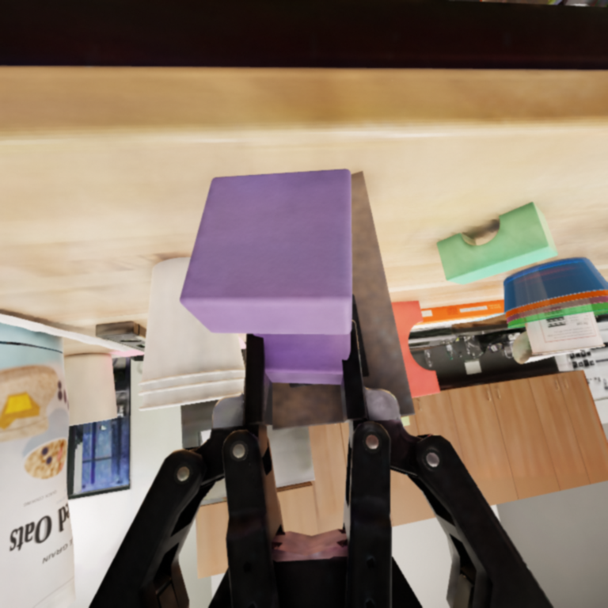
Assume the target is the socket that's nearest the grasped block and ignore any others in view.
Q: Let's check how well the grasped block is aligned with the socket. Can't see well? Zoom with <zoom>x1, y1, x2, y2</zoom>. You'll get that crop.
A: <zoom>100, 160, 420, 480</zoom>
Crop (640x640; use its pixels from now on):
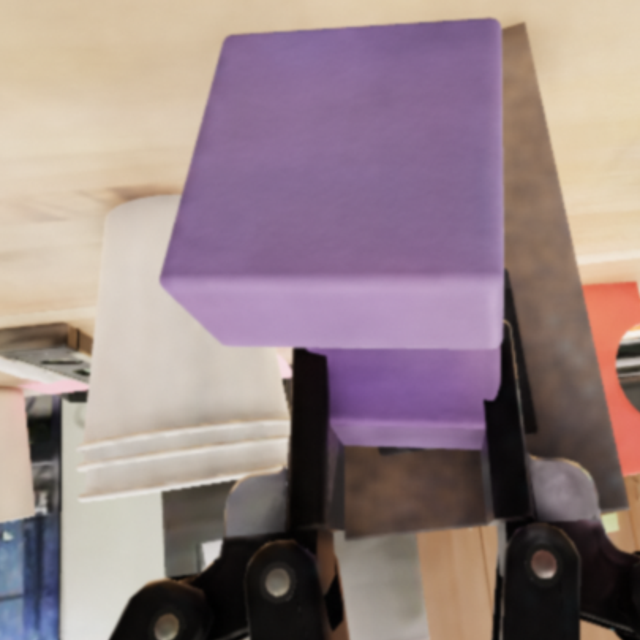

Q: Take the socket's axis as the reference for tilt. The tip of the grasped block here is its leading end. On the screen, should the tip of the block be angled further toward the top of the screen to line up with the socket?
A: Yes

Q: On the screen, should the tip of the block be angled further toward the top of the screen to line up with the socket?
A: Yes

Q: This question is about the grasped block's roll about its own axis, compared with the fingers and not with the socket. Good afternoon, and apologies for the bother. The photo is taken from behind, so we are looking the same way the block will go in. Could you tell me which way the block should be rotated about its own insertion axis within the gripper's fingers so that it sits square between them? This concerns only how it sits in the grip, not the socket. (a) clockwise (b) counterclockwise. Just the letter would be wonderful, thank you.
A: b

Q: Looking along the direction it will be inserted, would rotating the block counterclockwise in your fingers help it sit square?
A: Yes

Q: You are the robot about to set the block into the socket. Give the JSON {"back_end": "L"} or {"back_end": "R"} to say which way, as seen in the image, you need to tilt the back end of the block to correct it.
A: {"back_end": "L"}

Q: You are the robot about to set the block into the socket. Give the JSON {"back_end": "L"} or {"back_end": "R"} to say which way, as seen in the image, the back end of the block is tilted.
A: {"back_end": "R"}

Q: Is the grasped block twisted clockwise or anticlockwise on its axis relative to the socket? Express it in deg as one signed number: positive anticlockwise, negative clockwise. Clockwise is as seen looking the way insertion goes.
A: -9

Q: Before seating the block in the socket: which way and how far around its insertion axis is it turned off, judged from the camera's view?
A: clockwise 9°

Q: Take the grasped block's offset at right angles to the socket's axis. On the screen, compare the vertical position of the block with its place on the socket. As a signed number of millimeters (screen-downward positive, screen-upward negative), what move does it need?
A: -1 mm

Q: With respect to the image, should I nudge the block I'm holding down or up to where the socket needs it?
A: up
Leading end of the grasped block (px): (415, 361)
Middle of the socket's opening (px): (443, 361)
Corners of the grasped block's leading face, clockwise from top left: (342, 284), (499, 283), (501, 451), (323, 446)
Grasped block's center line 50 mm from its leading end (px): (377, 247)

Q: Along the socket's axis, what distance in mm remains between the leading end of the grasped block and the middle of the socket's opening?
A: Hard to tell from nearly end-on: about 3 to 20 mm. A look from the side would settle it.
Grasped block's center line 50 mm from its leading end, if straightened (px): (325, 333)
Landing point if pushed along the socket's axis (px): (432, 366)
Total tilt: 18 degrees
